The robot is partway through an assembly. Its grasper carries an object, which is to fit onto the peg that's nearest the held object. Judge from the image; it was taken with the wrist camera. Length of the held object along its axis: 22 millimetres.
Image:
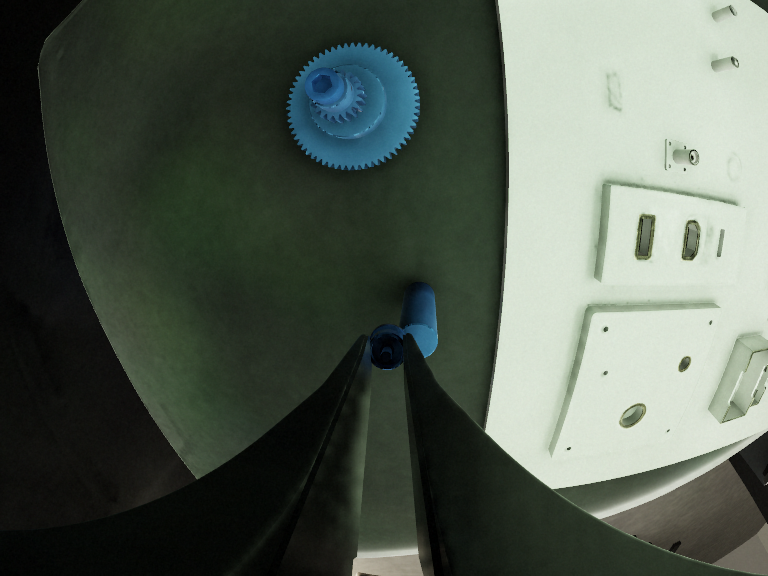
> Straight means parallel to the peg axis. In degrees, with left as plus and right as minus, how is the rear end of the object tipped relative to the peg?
-2°
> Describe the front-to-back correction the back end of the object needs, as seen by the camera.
Leaning away from the camera
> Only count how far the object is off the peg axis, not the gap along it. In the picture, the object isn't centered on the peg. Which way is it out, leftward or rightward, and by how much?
Leftward, 11 mm
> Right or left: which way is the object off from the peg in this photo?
It's off to the left.
